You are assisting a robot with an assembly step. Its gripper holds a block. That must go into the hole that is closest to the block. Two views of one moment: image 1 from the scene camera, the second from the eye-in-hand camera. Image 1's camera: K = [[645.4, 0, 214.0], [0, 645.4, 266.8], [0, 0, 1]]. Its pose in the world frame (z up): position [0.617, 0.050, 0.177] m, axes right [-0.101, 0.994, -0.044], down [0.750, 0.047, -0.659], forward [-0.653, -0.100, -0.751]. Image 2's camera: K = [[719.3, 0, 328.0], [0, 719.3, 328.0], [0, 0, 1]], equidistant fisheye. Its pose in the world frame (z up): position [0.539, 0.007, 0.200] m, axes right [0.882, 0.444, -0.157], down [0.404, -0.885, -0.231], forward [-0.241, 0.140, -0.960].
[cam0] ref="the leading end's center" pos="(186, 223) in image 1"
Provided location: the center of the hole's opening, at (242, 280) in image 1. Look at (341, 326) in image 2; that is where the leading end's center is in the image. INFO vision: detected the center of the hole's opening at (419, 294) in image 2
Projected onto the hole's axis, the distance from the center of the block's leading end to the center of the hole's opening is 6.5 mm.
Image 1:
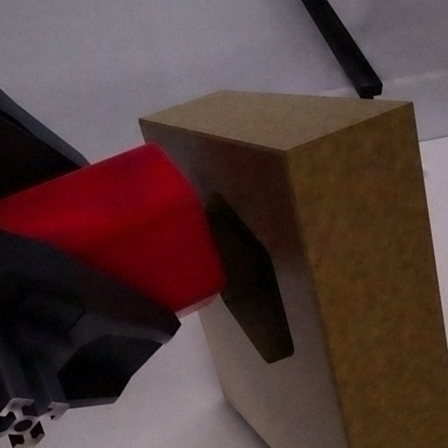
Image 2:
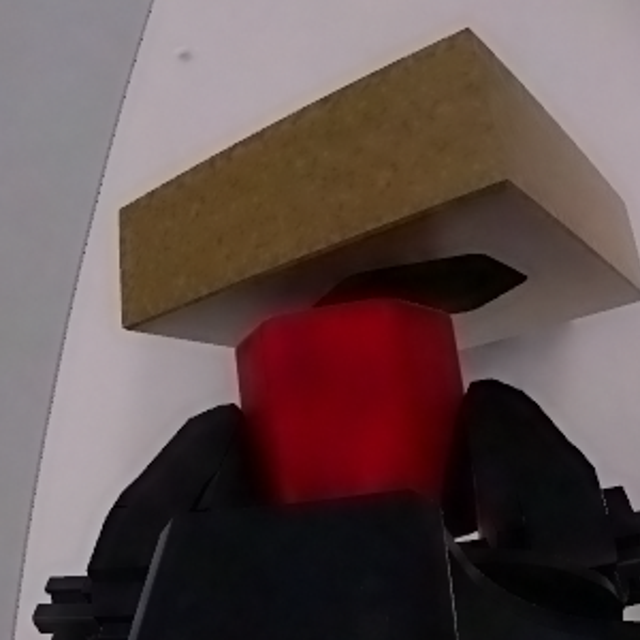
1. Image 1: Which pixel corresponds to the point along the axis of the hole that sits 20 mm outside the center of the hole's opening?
(167, 313)

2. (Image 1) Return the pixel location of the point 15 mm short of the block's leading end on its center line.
(130, 248)

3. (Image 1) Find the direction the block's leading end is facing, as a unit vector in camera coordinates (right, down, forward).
[0.88, -0.40, 0.26]

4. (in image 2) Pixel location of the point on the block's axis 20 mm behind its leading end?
(355, 429)

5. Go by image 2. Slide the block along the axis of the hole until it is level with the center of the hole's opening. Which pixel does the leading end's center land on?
(337, 294)

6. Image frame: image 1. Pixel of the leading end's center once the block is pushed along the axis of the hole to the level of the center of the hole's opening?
(210, 214)

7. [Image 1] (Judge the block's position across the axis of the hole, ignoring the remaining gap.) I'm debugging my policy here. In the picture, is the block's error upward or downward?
Upward

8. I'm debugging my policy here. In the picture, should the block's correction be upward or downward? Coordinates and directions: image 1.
Downward

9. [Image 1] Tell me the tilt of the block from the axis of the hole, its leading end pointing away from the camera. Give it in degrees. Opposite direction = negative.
-1

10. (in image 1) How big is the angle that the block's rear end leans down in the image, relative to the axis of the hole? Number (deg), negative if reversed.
1

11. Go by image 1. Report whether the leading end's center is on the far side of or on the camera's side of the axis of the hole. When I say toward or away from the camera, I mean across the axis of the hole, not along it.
Far side
